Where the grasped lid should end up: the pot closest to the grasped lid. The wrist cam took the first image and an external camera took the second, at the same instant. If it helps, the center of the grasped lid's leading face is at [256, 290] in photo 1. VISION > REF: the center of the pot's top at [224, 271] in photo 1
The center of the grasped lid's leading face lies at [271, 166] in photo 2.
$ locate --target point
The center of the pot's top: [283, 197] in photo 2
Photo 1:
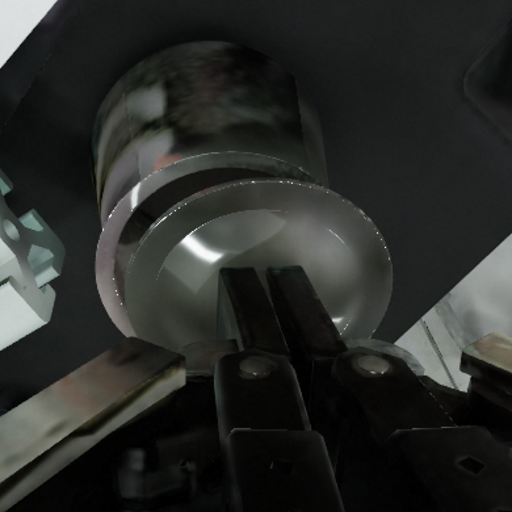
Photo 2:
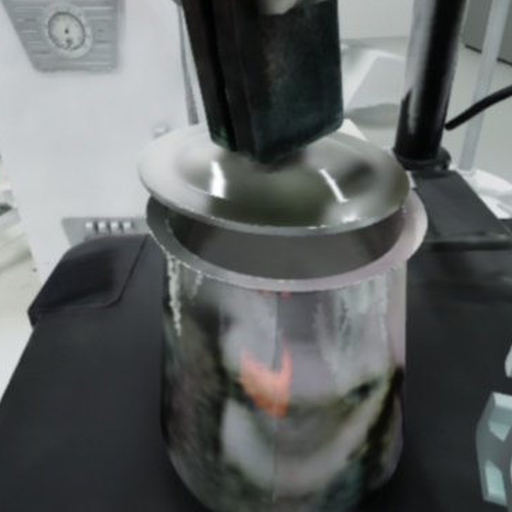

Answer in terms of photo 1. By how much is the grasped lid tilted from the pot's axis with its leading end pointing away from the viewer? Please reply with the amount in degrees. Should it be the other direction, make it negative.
-5
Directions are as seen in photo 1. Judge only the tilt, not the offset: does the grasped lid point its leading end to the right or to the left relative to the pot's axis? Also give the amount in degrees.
1 deg right
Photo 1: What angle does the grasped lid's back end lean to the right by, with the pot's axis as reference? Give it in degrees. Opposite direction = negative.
-1
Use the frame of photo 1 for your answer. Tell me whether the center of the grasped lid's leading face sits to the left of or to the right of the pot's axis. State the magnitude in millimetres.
6 mm right
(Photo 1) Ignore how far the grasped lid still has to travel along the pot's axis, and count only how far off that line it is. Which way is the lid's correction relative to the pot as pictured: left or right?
Left
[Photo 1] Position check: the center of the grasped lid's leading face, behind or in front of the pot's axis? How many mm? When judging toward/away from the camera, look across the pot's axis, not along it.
4 mm behind
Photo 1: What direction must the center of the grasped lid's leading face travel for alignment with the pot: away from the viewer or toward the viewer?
toward
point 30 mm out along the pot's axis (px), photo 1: [236, 355]
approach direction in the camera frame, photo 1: [0.04, -0.50, 0.87]
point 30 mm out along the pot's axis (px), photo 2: [286, 43]
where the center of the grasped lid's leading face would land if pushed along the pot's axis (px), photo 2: [271, 181]
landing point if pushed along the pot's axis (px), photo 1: [254, 282]
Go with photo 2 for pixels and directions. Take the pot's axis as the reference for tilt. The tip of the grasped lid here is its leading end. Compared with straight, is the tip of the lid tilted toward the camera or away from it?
The tip is tilted 4° toward the camera.
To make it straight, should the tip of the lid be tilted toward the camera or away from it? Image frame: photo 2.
The tip should be tilted 4° away from the camera.
